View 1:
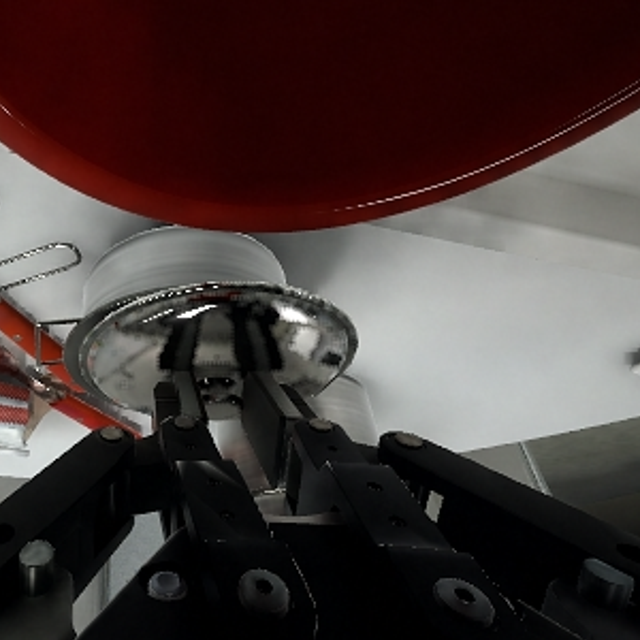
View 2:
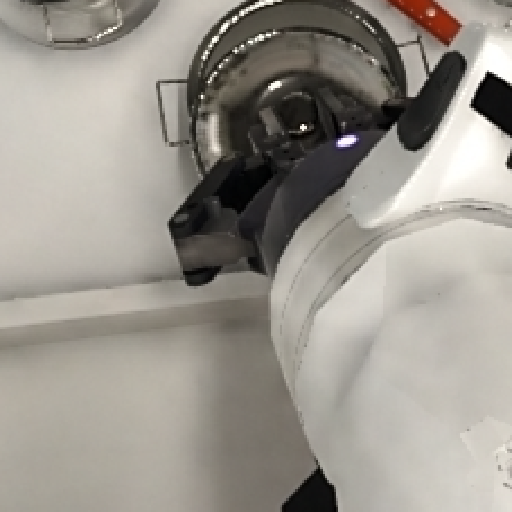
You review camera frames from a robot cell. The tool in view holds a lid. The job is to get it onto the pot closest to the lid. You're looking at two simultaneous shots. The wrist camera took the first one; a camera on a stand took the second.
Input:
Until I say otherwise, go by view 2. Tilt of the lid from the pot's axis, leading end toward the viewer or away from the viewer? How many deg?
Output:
0.6° toward

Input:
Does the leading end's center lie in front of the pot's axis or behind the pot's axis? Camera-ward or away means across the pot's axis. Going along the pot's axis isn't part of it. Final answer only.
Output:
in front
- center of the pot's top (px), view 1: [186, 366]
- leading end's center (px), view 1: [211, 361]
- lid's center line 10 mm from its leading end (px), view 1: [214, 386]
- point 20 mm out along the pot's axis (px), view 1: [188, 412]
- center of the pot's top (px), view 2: [297, 87]
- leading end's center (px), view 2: [298, 126]
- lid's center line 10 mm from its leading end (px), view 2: [298, 118]
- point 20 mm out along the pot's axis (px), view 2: [297, 71]
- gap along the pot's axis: 9 mm
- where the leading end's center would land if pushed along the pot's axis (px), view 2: [299, 133]
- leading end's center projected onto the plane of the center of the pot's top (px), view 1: [209, 339]
